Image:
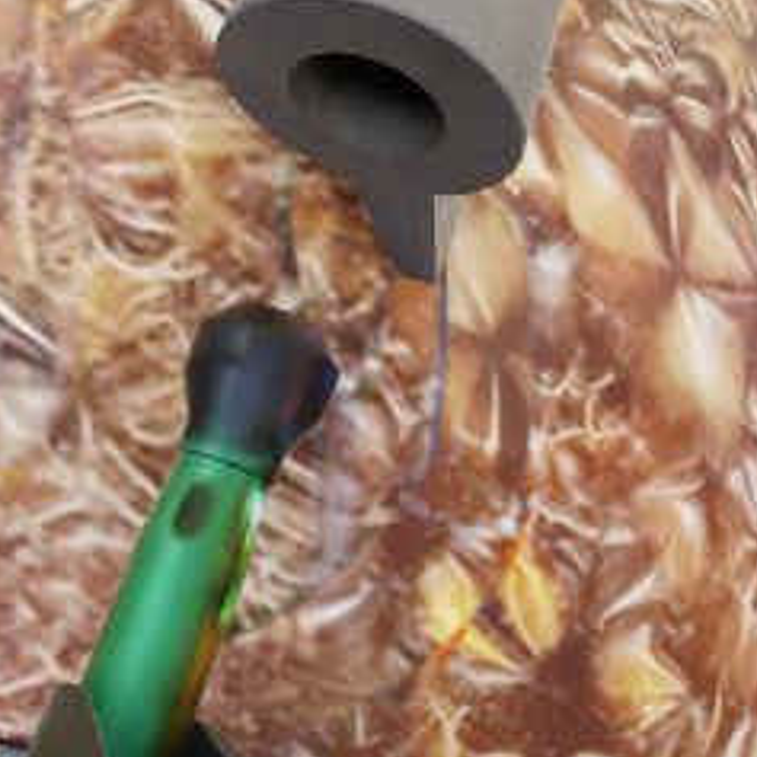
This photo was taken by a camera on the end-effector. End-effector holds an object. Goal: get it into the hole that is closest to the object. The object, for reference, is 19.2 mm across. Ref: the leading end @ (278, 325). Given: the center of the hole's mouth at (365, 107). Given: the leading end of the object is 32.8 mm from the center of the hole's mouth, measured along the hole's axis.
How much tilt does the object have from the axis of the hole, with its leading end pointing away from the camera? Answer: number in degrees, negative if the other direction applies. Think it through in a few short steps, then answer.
Leading end at (278, 325)
50 mm back along its center line: (140, 692)
If it were straight, that would be at (128, 686)
The difference has a component of 1.3 px toward the camera
At about 1.83 px/mm, that's 1.3 / 1.83 = 0.7 mm
Its back end leans asin(0.7 / 50) = 1° that way, so its leading end points away from the camera
So: 1
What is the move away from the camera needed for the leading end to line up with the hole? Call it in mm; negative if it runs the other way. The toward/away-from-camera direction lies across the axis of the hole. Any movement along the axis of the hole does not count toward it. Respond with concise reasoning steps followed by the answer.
Leading end at (278, 325), hole at (365, 107)
Gap along the axis ≈ 32.8 mm
Pushed straight in, it lands at (359, 125)
Its miss has a component of 18.9 px away from the camera
Scale that way ≈ 3.75 px/mm
Offset = 18.9 / 3.75 = 5.0 mm
So: -5.0
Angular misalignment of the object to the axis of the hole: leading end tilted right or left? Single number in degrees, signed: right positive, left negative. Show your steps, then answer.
Leading end at (278, 325)
50 mm back along its center line: (140, 692)
If it were straight, that would be at (128, 686)
The difference has a component of 13.6 px right
At about 7.86 px/mm, that's 13.6 / 7.86 = 1.7 mm
Its back end leans asin(1.7 / 50) = 2° that way, so its leading end points left
So: -2
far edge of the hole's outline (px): (350, 144)
